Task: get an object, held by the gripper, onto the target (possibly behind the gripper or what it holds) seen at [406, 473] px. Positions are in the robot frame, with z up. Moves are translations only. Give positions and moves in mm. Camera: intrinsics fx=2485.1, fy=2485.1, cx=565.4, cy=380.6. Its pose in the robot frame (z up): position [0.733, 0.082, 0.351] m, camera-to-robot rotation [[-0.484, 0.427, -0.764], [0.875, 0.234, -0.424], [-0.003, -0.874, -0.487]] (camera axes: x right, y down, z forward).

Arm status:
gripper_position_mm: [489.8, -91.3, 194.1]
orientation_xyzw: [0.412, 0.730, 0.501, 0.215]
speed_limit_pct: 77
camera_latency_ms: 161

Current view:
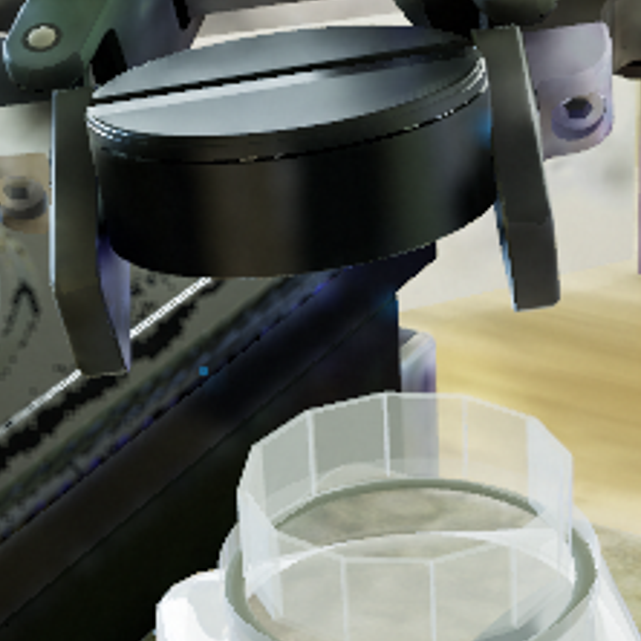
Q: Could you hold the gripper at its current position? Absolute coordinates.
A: [489.8, -91.3, 194.1]
